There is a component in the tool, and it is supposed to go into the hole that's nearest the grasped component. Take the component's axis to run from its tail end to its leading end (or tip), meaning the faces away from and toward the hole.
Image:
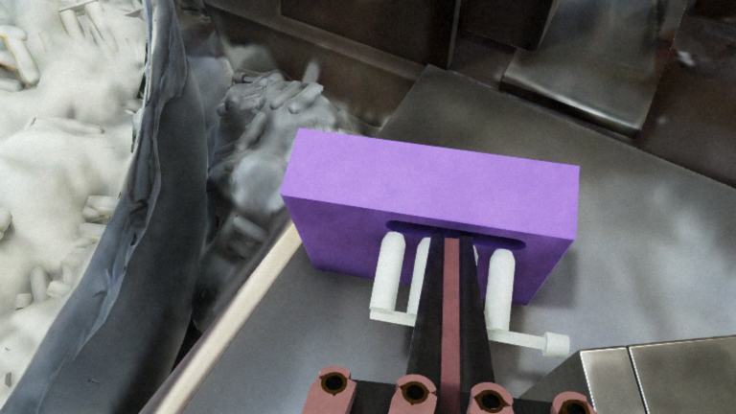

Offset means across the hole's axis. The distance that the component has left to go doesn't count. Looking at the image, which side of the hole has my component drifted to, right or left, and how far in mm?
Left, 2 mm
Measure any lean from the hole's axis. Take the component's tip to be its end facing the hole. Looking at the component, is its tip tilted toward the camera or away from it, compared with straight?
toward
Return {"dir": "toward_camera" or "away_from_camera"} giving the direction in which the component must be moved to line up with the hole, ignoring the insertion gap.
{"dir": "toward_camera"}
